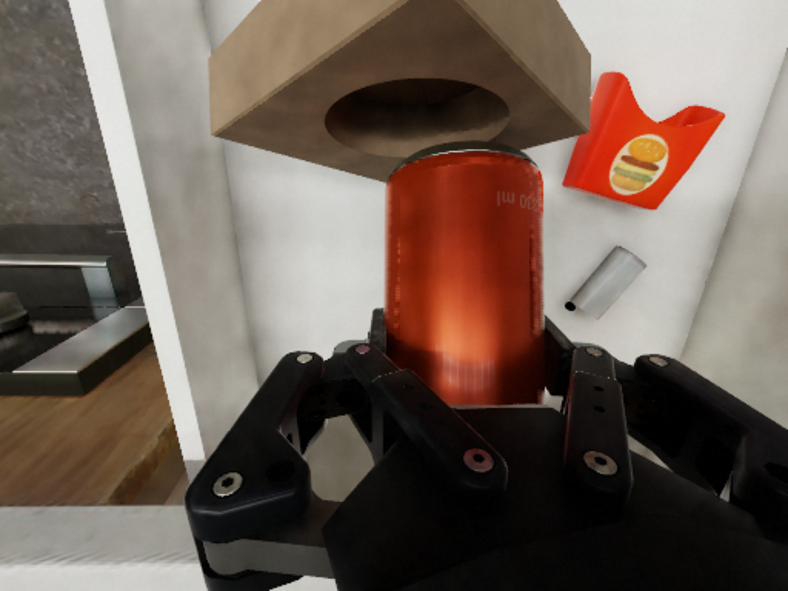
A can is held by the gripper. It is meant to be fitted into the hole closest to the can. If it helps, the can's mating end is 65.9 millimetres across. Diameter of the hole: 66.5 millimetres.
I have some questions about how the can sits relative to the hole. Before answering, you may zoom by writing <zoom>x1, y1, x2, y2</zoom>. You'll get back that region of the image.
<zoom>260, 20, 700, 460</zoom>
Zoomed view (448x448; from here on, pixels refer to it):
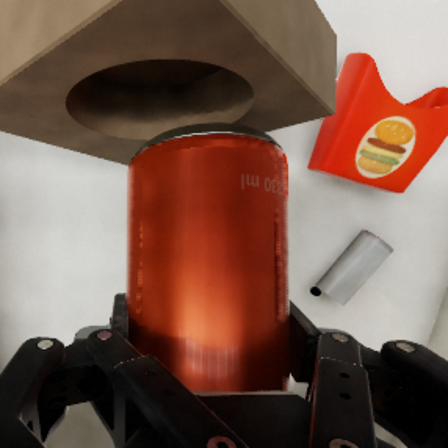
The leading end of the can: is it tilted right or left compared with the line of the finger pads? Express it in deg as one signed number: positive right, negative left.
-1
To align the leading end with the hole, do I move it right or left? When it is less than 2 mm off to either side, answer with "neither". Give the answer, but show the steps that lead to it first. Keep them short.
Leading end at [204, 149], hole at [158, 109]
Gap along the axis ≈ 8.0 mm
Pushed straight in, it lands at [204, 130]
Its miss has a component of 45.6 px right
Scale that way ≈ 2.56 px/mm
Offset = 45.6 / 2.56 = 17.8 mm
So: left
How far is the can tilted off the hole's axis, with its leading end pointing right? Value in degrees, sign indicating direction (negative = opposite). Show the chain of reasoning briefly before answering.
Leading end at [204, 149]
50 mm back along its center line: [204, 267]
If it were straight, that would be at [204, 267]
The difference has a component of 0.1 px left
At about 2.38 px/mm, that's 0.1 / 2.38 = 0.0 mm
Its rear end leans asin(0.0 / 50) = 0° that way
So: 0
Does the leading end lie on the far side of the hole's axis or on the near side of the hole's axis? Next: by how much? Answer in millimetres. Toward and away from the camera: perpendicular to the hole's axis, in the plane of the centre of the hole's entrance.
far side, 24.1 mm
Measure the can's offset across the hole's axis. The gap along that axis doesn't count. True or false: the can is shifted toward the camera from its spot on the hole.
False
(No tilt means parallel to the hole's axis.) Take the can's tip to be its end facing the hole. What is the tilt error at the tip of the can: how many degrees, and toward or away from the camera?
4° away from the camera
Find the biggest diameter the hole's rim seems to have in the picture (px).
188 px
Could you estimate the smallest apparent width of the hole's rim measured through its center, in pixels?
80 px
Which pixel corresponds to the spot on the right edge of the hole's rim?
[252, 103]
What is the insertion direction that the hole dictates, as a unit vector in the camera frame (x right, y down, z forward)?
[-0.01, -1.00, -0.05]
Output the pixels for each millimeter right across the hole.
2.7
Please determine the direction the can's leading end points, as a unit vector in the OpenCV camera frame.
[0.00, -1.00, 0.03]
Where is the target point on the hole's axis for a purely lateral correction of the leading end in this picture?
[158, 132]
